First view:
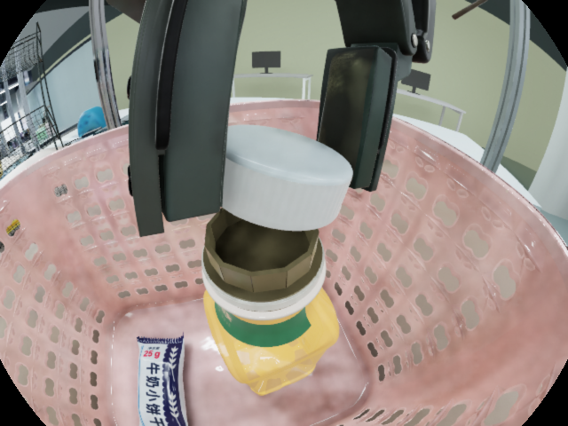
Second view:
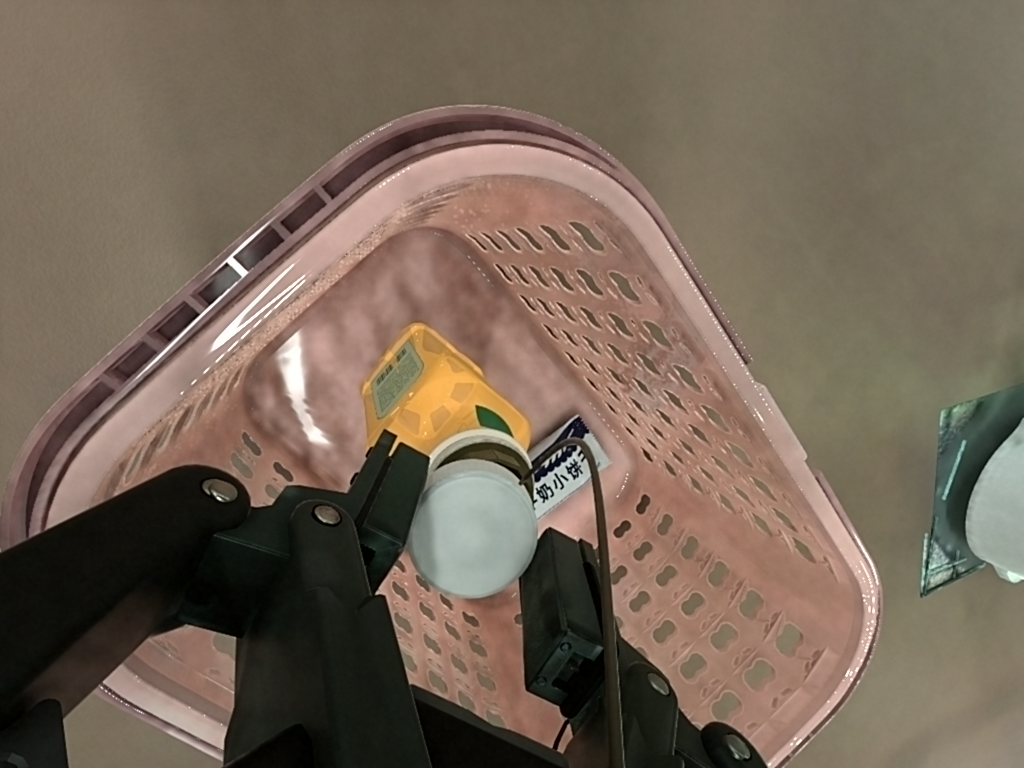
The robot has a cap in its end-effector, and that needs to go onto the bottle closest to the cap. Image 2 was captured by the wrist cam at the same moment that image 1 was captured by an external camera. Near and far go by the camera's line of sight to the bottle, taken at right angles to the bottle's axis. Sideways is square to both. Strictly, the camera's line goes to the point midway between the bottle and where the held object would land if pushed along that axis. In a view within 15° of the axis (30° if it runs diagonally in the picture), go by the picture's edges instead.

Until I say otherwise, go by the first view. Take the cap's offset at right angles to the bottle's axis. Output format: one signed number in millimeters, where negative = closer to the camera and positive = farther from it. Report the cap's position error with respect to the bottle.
6.5
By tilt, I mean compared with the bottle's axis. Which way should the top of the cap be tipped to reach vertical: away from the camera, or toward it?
toward
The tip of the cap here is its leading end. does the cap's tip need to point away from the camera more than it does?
yes
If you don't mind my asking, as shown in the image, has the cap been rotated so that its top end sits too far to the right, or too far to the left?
Its top end sits 14° too far to the right.
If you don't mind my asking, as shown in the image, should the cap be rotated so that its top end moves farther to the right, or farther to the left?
Its top end should move 14° farther to the left.
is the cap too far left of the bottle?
no
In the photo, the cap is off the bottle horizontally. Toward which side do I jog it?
The left side
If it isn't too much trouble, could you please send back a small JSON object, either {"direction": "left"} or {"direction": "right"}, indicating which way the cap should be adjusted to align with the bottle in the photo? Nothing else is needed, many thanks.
{"direction": "left"}
